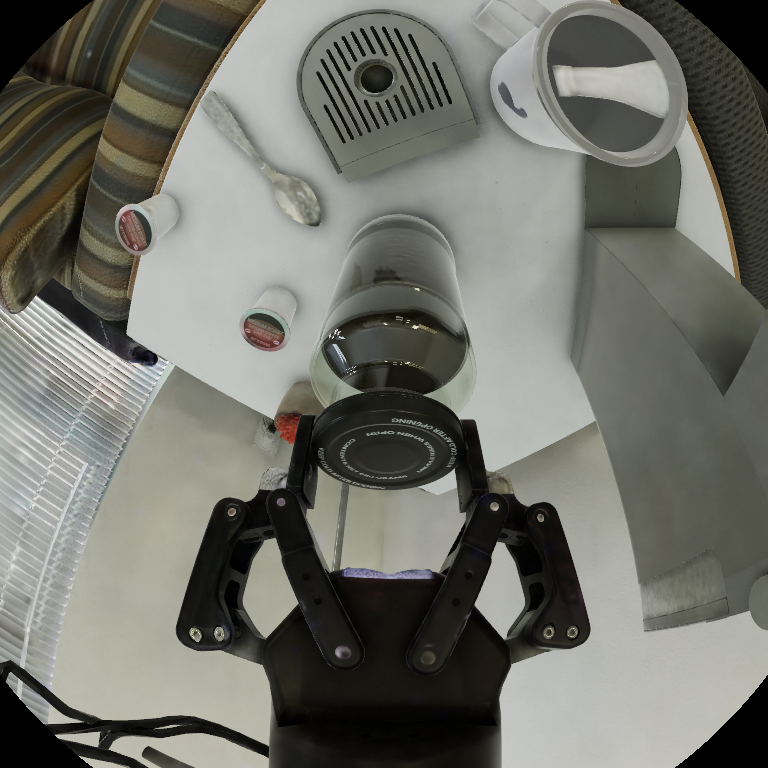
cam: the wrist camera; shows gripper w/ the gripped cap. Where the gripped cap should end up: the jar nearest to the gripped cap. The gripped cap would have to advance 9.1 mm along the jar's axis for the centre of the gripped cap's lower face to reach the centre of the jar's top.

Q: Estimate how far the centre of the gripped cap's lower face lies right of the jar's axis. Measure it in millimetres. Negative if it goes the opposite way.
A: -0.4

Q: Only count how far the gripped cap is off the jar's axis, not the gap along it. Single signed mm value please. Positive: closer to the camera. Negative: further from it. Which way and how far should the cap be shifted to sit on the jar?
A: -4.9

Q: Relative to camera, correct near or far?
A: Far

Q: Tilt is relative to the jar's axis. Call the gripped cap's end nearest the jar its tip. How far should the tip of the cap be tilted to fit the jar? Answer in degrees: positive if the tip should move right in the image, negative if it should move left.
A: +3.3°
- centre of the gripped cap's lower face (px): x=387, y=440
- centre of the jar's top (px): x=389, y=430
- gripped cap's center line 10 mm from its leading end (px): x=387, y=459
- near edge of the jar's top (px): x=392, y=386
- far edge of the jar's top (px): x=386, y=461
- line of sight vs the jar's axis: 54.7°
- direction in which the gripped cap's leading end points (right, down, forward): [0.01, -0.73, 0.68]
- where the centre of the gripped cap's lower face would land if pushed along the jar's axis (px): x=388, y=423
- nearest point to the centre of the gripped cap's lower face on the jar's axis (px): x=387, y=446
